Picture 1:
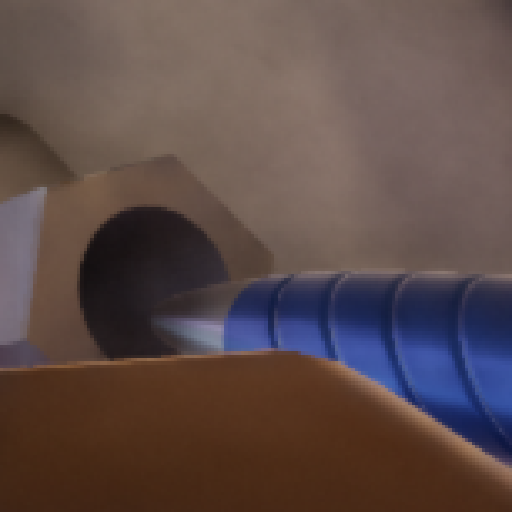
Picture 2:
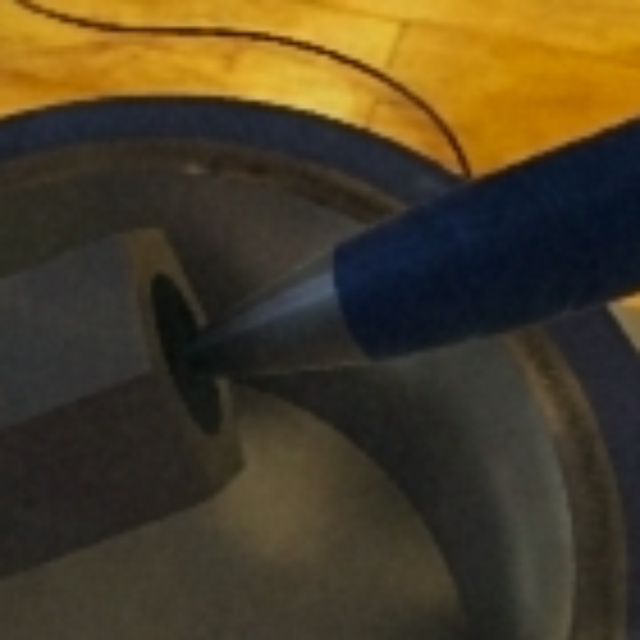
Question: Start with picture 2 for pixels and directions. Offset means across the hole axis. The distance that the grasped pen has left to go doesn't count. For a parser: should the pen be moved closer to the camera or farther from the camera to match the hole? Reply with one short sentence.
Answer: It should be moved farther from the camera.

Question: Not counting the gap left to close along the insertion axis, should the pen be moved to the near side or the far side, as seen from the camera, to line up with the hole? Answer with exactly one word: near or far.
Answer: far

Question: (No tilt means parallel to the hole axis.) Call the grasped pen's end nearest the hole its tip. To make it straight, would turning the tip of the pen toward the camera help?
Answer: Yes

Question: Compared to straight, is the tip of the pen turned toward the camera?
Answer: No

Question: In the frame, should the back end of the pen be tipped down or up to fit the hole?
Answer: up
